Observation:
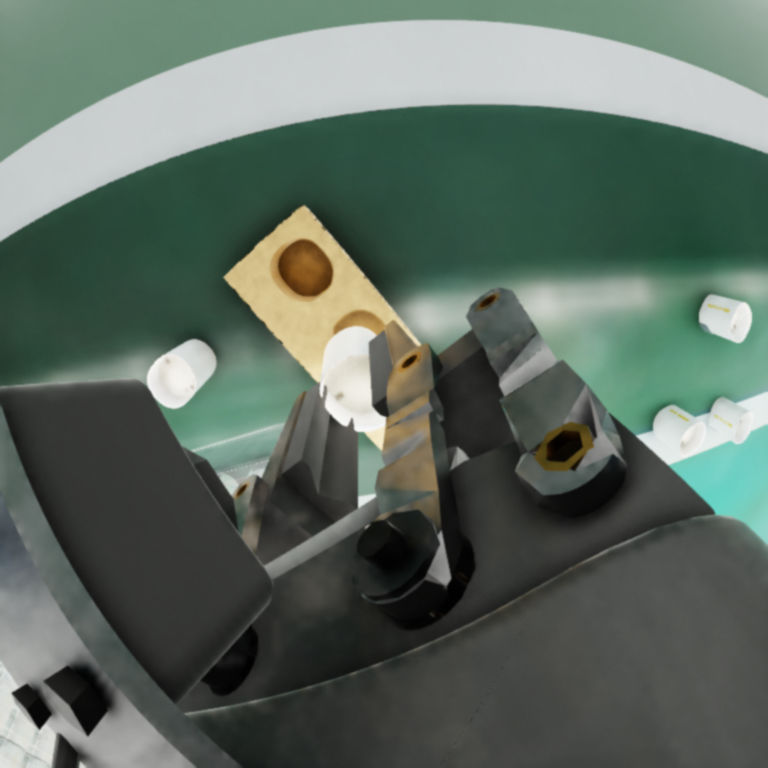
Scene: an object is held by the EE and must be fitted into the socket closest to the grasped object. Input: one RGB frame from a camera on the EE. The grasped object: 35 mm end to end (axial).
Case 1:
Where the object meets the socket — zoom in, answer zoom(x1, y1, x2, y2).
zoom(260, 270, 410, 420)
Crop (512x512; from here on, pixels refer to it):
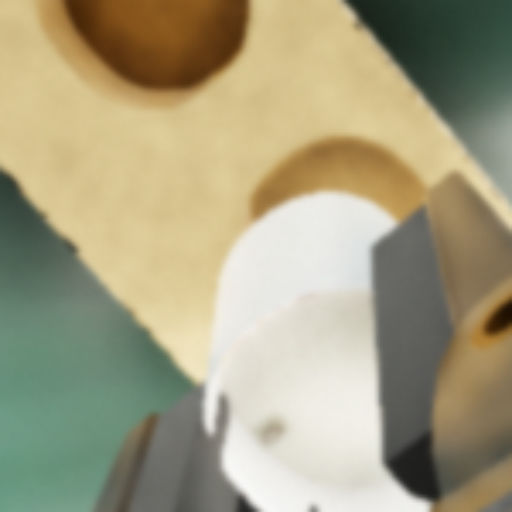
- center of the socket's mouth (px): [349, 243]
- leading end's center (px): [336, 304]
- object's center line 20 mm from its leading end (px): [345, 368]
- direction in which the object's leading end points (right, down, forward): [-0.11, -0.41, 0.90]
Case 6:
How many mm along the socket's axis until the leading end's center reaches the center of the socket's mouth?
Hard to tell when looking along the axis: probably 26 to 47 mm. A look from the side would help.
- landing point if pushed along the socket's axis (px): [334, 246]
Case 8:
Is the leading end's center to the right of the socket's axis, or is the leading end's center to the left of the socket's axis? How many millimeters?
2.2 mm left
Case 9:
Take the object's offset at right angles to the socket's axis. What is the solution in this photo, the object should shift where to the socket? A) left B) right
B
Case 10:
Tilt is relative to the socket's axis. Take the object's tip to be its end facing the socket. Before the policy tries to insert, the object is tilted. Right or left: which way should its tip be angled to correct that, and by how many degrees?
Right, 2 degrees
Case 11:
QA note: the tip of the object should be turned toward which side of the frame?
Right
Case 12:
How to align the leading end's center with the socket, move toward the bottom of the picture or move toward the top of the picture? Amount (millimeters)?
0.5 mm up
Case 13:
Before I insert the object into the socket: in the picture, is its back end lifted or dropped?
Dropped
